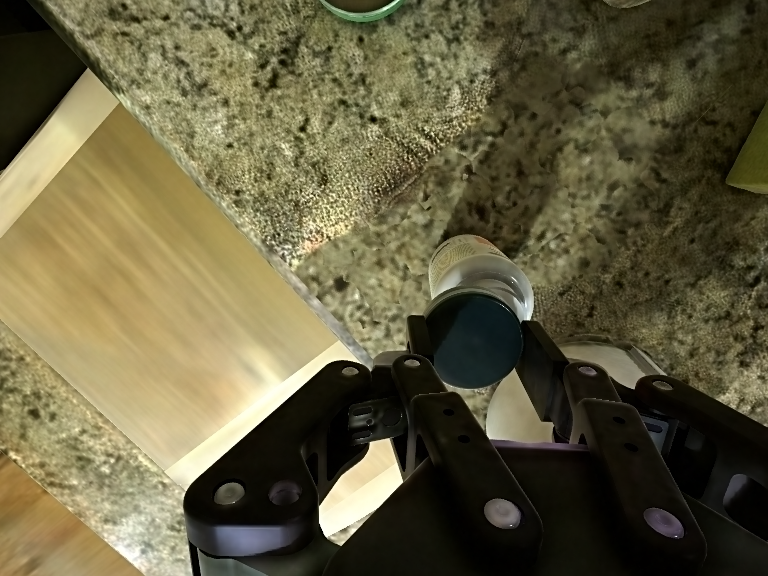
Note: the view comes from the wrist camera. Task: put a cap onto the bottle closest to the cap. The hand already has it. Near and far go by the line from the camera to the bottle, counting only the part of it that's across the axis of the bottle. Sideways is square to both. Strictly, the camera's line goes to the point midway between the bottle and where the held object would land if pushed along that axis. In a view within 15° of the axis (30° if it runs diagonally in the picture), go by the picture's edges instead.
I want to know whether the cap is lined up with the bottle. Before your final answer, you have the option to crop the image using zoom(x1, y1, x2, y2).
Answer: zoom(360, 200, 590, 430)
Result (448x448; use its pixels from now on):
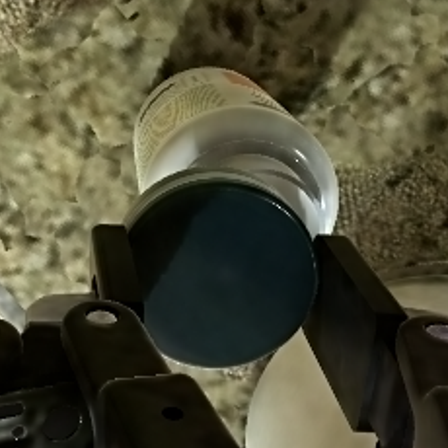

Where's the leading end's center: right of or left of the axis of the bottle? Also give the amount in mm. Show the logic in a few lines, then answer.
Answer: Leading end at (208, 256), bottle at (256, 234)
Gap along the axis ≈ 18.4 mm
Pushed straight on, it lands at (198, 228)
Its miss has a component of 50.5 px left
Scale that way ≈ 4.34 px/mm
Offset = 50.5 / 4.34 = 11.6 mm
Answer: left, 11.6 mm

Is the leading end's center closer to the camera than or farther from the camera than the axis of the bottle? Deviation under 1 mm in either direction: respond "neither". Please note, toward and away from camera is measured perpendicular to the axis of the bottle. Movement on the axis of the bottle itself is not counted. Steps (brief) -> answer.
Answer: Leading end at (208, 256), bottle at (256, 234)
Gap along the axis ≈ 18.4 mm
Pushed straight on, it lands at (198, 228)
Its miss has a component of 27.0 px closer to the camera
Scale that way ≈ 4.04 px/mm
Offset = 27.0 / 4.04 = 6.7 mm
Answer: closer

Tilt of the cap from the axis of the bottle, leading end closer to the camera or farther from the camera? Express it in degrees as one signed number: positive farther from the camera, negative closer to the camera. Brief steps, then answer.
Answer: If it were straight, the cap would be seen about 22° from end-on
It's seen about 23° from end-on
Its tail end leans 23 - 22 = 1° farther from the camera, so its leading end points closer to the camera
Answer: -1

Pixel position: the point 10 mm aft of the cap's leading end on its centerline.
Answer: (214, 274)

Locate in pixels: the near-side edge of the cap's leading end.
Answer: (171, 173)

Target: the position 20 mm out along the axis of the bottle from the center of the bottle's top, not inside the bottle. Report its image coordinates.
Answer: (273, 265)

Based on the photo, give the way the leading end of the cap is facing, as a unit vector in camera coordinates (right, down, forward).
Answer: [0.05, -0.27, 0.96]

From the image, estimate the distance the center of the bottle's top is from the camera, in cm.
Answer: 19.6 cm

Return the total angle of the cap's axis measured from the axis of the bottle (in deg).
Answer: 1°
